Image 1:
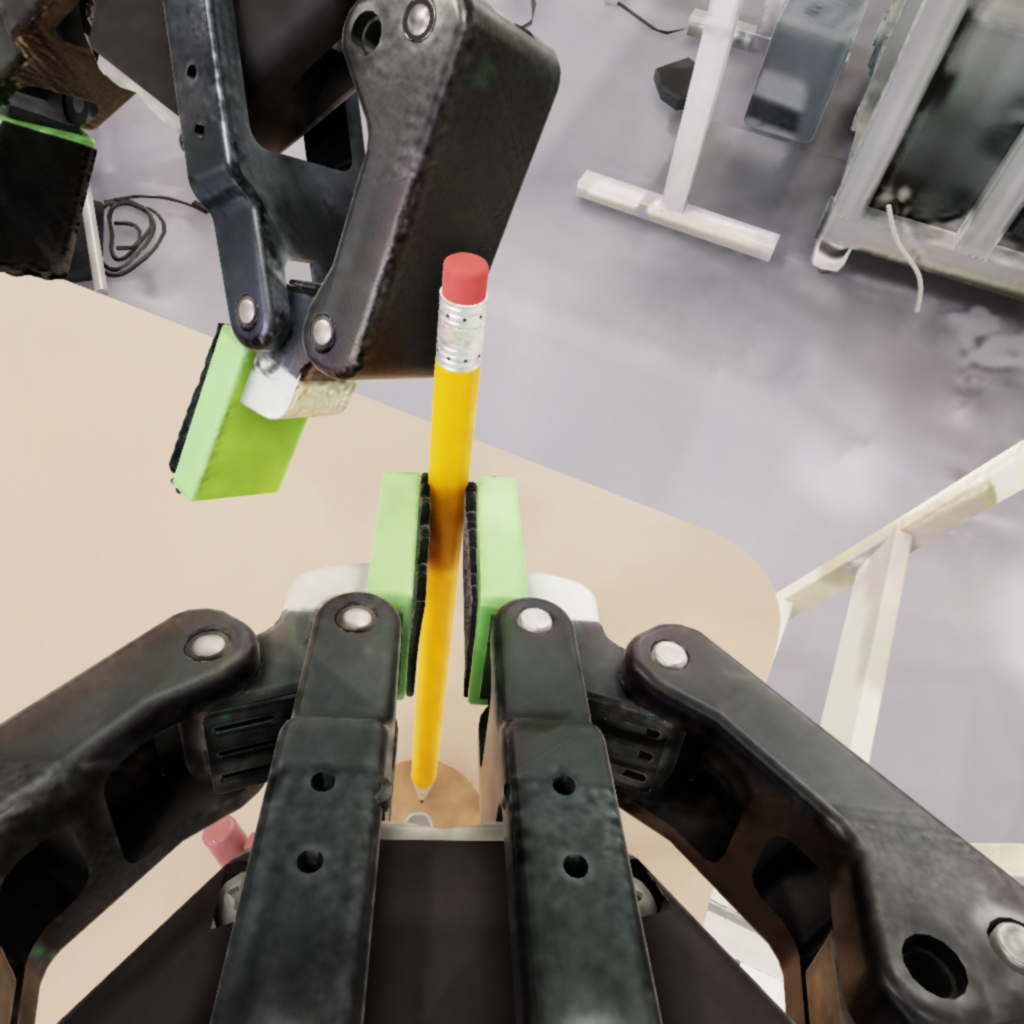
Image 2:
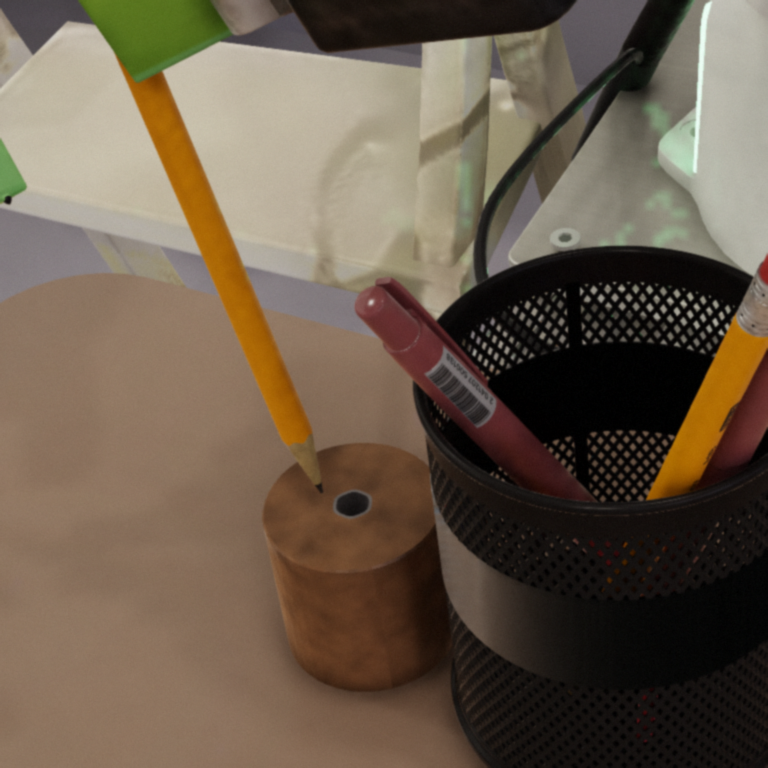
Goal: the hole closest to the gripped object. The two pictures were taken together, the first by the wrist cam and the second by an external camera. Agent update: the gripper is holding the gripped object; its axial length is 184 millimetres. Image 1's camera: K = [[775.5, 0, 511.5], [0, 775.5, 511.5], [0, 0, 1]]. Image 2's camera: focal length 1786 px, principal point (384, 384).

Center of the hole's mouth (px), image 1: (417, 827)
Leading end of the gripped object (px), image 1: (421, 802)
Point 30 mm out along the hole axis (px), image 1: (414, 805)
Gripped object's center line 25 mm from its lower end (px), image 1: (424, 765)
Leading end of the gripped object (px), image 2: (321, 492)
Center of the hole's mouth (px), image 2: (352, 504)
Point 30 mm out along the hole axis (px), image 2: (336, 409)
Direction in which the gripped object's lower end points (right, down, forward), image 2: [0.29, 0.77, 0.57]
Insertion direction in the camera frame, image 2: [0.11, 0.75, 0.65]
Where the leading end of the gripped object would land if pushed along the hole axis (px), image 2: (323, 501)
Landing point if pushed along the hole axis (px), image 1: (421, 804)
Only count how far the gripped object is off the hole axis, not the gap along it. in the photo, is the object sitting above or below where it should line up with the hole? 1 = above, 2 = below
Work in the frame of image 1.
1
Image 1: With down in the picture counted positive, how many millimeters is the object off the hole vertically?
-7.0 mm
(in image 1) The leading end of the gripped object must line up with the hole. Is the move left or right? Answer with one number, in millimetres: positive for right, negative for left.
-0.8
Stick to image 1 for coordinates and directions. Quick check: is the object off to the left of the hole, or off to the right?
It's off to the right.
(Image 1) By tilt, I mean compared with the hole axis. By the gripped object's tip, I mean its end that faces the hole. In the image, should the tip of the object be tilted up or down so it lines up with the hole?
up
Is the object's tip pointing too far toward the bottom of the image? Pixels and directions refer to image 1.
Yes
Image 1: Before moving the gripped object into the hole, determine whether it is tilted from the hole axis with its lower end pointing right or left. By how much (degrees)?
3° left
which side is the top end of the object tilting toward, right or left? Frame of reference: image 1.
right
